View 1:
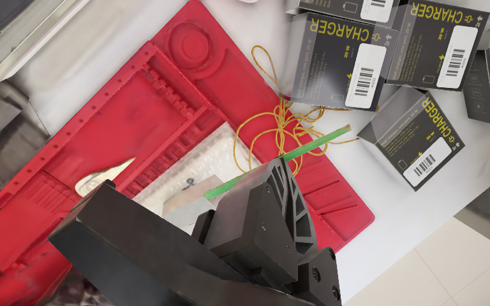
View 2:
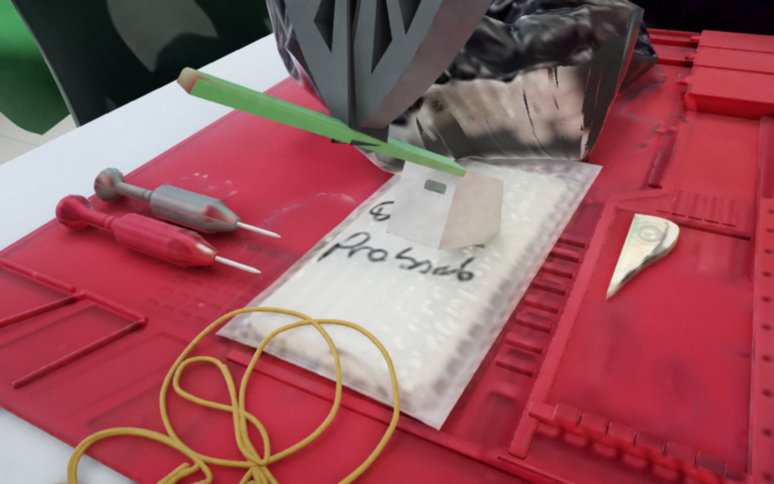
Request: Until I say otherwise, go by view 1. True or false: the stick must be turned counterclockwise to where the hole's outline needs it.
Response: True
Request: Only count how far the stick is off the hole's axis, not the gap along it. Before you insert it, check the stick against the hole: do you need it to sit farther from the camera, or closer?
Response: Farther
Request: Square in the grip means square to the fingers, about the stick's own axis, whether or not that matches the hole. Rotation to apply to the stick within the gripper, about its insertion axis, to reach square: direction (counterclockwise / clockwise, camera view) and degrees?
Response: counterclockwise, 24°
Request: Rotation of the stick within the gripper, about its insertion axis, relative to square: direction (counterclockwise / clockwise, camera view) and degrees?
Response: clockwise, 24°
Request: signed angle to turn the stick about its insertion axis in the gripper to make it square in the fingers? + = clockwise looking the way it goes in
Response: -24°
